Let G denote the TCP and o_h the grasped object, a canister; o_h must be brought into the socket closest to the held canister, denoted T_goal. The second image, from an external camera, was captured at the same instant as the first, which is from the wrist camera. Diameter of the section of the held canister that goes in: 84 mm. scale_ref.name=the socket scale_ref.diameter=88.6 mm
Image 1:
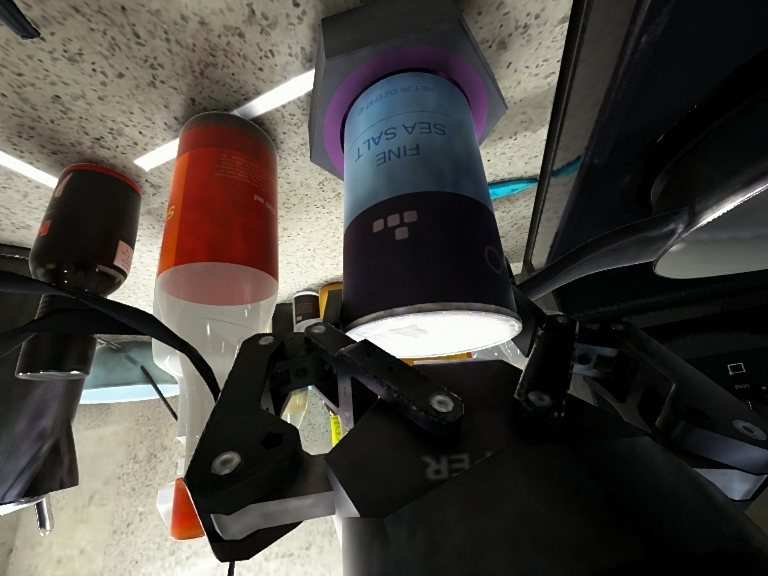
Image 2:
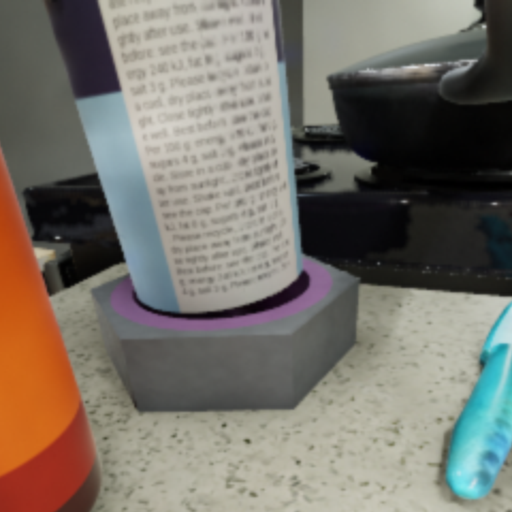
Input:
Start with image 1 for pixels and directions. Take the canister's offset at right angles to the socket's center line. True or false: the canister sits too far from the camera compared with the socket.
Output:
False

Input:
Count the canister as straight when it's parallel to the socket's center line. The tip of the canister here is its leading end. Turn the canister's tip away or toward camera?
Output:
toward

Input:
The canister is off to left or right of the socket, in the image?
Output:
Right

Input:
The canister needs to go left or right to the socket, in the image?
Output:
Left

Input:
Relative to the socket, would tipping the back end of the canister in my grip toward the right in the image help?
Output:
Yes

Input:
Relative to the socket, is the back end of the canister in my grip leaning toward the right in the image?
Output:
No
